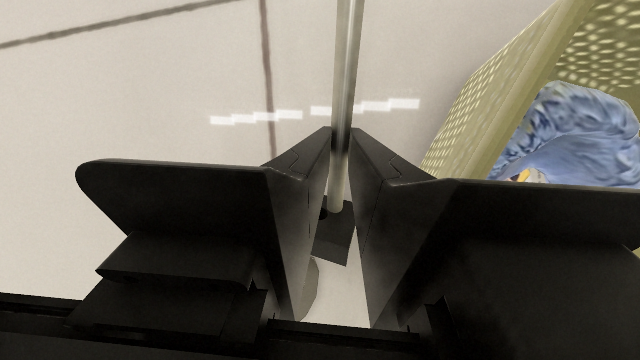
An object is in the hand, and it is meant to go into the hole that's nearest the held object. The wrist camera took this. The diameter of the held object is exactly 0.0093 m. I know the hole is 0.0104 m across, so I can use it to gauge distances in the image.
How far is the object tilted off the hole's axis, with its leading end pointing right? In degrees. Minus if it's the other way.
-1

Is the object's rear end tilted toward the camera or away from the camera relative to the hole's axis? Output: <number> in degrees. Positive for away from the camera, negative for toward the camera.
6

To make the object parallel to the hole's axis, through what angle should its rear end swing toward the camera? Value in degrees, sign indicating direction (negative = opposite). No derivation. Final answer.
6

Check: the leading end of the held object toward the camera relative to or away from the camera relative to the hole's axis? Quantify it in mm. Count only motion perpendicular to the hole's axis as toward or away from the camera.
toward, 0.3 mm

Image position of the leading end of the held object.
(334, 208)

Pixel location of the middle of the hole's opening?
(319, 213)

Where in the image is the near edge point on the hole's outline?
(318, 220)

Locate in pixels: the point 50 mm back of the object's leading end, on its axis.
(341, 124)

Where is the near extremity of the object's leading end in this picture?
(334, 213)

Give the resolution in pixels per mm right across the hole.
1.6

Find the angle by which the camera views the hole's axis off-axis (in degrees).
42°

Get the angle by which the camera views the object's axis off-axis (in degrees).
50°

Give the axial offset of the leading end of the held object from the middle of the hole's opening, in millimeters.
5.4 mm

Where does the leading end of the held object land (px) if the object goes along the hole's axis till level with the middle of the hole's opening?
(333, 214)
